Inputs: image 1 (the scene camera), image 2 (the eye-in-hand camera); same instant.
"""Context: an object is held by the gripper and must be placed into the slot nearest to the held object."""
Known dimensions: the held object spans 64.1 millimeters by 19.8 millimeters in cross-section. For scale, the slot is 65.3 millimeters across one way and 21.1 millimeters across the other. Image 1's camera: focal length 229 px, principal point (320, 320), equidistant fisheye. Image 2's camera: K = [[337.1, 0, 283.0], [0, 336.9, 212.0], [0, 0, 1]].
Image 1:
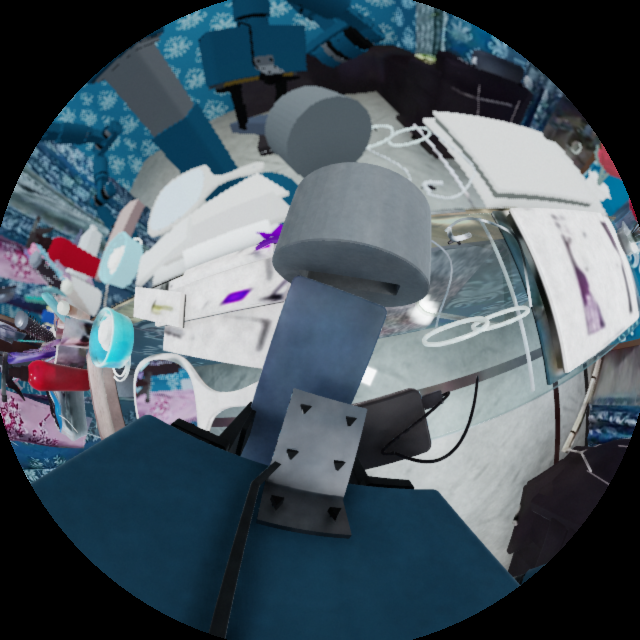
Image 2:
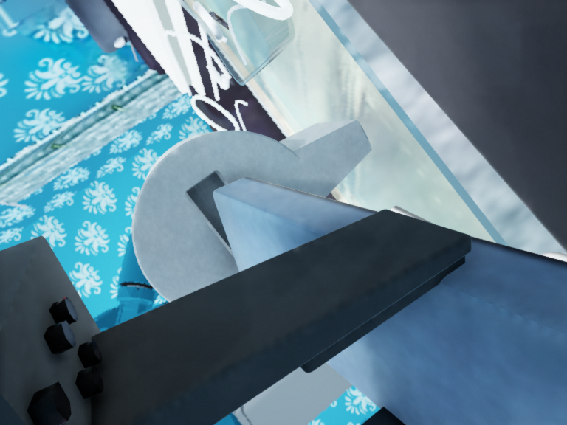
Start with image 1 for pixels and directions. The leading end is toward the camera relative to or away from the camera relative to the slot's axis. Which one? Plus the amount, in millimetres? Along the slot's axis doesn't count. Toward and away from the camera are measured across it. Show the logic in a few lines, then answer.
Image 1: leading end at (341, 291), slot at (349, 282)
Image 2: leading end at (245, 238), slot at (237, 230)
Let g be the gap along the axis, d the offset away from image 1's camera, and s the offset to the right in image 1
s ≈ -3.8 mm
In image 1 it looks 6.5 mm out along the axis: 0.93 g + 0.36 d = 6.5
In image 2 it looks 0.7 mm across the axis (right is positive): 0.99 d + 0.14 s = 0.7
Solving: g = 6.5 mm, d = 1.2 mm
Answer: Away, 1.2 mm

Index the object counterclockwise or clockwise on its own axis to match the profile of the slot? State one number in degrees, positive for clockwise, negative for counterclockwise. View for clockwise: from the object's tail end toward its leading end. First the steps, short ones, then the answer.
Across its leading end, its midline runs from (297, 275) to (383, 307)
Matched to the slot, that would run from (300, 277) to (385, 306)
So it's rolled about 16° clockwise
Answer: -16

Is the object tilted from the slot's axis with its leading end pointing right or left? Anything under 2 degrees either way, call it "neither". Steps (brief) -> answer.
Leading end at (341, 291)
50 mm back along its center line: (315, 361)
If it were straight, that would be at (325, 367)
The difference has a component of 11.3 px left
At about 1.55 px/mm, that's 11.3 / 1.55 = 7.3 mm
Its tail end leans asin(7.3 / 50) = 8° that way, so its leading end points right
Answer: Right

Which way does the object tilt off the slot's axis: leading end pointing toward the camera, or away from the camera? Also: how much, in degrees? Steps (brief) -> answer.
If it were straight, the object would be seen about 72° from end-on
It's seen about 85° from end-on
Its tail end leans 85 - 72 = 13° away from the camera, so its leading end points toward the camera
Answer: Toward, 13 degrees
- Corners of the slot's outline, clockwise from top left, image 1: (298, 269), (400, 285), (395, 295), (305, 281)
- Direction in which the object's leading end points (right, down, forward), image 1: [0.34, -0.94, -0.06]
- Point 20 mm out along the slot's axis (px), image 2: (245, 240)
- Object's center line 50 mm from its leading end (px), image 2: (303, 271)
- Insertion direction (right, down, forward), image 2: [-0.32, -0.21, 0.92]
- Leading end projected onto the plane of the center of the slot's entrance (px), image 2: (242, 234)
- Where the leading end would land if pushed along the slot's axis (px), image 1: (343, 282)

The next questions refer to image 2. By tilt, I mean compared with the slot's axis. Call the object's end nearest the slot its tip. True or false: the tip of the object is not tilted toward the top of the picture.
False

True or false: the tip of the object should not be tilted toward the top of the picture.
True
